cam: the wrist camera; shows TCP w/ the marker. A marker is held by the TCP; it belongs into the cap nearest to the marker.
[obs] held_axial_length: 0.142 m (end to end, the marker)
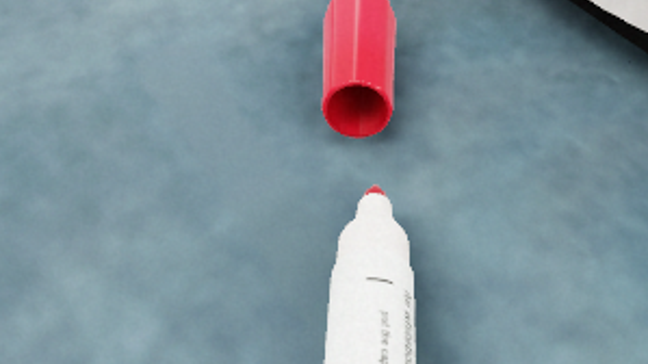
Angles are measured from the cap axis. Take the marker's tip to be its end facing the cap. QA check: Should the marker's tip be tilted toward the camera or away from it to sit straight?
The tip should be tilted 9.4° toward the camera.

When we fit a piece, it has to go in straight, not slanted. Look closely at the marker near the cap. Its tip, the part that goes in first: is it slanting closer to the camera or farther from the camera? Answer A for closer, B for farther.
B

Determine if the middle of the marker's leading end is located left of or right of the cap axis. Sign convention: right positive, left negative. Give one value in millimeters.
4.1

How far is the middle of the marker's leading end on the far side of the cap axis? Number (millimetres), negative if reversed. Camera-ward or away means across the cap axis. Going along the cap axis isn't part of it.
-3.6

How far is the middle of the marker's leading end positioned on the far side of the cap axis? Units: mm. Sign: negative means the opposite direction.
-3.6

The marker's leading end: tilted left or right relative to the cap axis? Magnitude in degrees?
0.8° right

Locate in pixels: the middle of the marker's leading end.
[375, 188]

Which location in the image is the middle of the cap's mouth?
[357, 111]

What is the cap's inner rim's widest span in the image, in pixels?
61

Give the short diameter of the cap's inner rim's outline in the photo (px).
50

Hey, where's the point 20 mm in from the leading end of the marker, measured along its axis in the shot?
[373, 255]

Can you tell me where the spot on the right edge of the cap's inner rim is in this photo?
[387, 111]

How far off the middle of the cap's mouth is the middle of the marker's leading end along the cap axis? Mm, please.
26.2 mm

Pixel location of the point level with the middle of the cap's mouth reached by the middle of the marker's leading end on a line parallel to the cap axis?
[376, 97]

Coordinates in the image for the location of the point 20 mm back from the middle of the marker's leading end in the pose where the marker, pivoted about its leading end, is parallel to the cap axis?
[374, 268]
